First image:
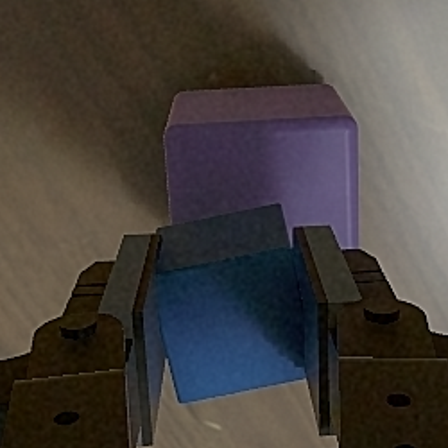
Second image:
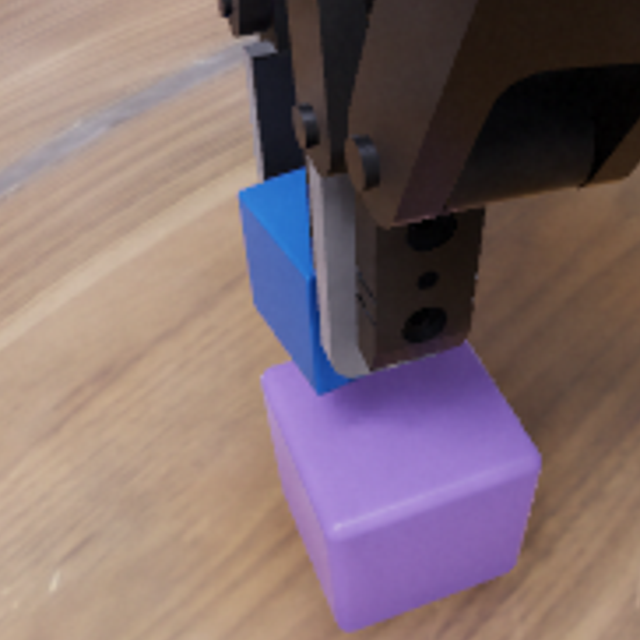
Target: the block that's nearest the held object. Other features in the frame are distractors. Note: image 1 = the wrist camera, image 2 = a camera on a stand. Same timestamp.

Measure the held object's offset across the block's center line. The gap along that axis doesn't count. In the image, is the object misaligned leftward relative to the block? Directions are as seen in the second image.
Yes
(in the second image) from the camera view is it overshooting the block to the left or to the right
to the left
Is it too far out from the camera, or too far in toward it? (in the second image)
Too far out from the camera, 5.5 mm.
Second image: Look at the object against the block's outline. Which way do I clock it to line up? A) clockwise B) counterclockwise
A
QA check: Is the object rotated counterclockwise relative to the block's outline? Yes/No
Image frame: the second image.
Yes
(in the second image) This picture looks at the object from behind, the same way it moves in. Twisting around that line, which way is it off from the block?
Counterclockwise.
